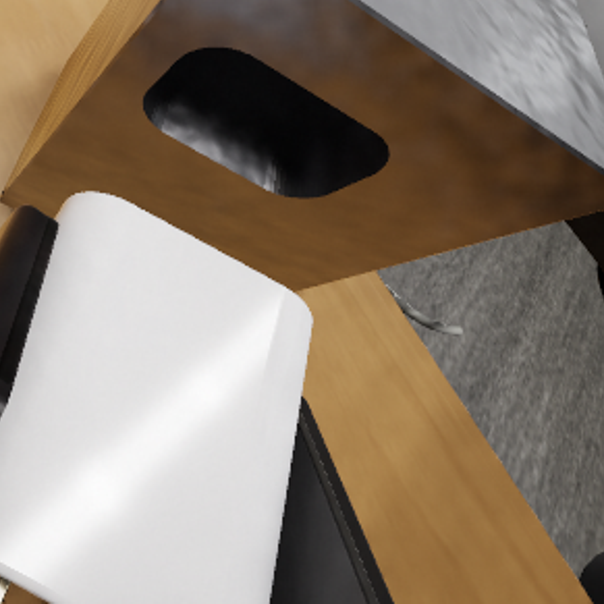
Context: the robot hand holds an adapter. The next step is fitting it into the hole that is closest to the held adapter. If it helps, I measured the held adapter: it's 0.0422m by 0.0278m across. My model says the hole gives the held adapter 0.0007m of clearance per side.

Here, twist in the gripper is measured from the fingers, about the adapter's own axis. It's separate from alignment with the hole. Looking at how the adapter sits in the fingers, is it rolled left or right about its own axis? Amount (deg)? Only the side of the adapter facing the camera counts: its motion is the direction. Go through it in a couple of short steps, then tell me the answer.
Across its leading end, its midline runs from x=59, y=214 to x=287, y=338
Square in the fingers, that would run from x=67, y=203 to x=271, y=344
So it's rolled about 12° left
So: left, 12°
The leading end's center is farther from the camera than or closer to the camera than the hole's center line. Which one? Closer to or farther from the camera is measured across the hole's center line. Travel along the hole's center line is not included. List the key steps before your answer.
Leading end at x=172, y=276, hole at x=260, y=132
Gap along the axis ≈ 29.3 mm
Pushed straight in, it lands at x=206, y=134
Its miss has a component of 13.0 px farther from the camera
Scale that way ≈ 3.14 px/mm
Offset = 13.0 / 3.14 = 4.1 mm
So: farther
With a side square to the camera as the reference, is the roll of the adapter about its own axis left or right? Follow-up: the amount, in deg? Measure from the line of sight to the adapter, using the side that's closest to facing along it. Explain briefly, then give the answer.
Across its leading end, its midline runs from x=59, y=214 to x=287, y=338
Square to the camera, that would run from x=56, y=227 to x=299, y=329
So it's rolled about 12° right
So: right, 12°
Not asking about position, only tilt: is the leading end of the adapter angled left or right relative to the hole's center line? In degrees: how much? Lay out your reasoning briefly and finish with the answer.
Leading end at x=172, y=276
30 mm back along its center line: x=96, y=483
If it were straight, that would be at x=120, y=496
The difference has a component of 23.8 px left
At about 7.94 px/mm, that's 23.8 / 7.94 = 3.0 mm
Its back end leans asin(3.0 / 30) = 6° that way, so its leading end points right
So: right, 6°
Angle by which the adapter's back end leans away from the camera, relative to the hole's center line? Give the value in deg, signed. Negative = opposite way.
-7
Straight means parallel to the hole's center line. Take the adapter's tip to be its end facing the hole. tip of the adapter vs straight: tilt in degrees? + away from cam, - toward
+7°
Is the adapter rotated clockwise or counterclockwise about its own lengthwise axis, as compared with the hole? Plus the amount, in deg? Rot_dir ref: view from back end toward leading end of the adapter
counterclockwise, 11°
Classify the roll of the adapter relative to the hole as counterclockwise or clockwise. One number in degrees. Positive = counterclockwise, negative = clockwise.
11
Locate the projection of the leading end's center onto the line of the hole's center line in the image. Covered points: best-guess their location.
x=236, y=282
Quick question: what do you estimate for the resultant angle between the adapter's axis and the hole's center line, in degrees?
9°
